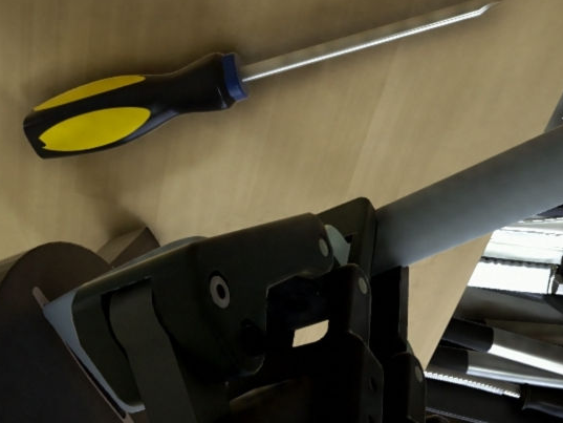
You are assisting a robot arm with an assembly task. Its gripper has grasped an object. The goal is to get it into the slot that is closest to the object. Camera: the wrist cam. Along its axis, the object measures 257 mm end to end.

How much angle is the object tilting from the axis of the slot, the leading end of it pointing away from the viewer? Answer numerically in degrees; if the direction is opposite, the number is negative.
+1.4

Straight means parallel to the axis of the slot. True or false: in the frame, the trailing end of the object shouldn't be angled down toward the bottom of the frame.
False

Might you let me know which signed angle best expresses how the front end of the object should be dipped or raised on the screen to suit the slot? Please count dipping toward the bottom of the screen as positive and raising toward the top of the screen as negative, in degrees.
-5.4°

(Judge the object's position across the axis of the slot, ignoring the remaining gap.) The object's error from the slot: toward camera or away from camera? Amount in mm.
Toward camera, 5.3 mm.

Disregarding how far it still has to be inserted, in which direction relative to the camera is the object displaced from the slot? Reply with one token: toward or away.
toward

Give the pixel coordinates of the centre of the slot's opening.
(86, 362)

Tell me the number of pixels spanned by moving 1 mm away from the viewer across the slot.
1.8

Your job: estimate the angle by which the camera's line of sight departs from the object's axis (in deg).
50.3

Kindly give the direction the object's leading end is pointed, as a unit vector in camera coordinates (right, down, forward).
[-0.85, 0.41, 0.33]

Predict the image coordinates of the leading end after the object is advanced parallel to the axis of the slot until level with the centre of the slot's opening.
(77, 365)

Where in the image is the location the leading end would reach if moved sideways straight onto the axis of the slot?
(93, 361)
